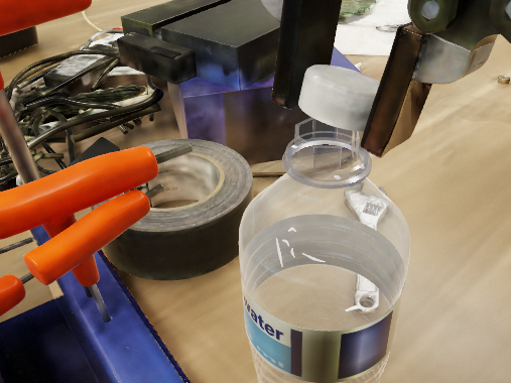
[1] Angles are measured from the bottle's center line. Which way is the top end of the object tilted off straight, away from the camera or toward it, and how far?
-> Away from the camera, 9 degrees

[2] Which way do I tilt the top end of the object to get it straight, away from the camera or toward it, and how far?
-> Toward the camera, 9 degrees

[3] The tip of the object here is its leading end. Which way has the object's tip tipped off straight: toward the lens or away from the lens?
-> Toward the lens, by 9°.

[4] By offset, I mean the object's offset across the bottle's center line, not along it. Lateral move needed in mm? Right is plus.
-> -3.3 mm

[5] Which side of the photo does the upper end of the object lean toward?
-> The right.

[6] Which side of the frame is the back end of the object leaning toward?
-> Right

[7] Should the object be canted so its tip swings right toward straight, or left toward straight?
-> Right
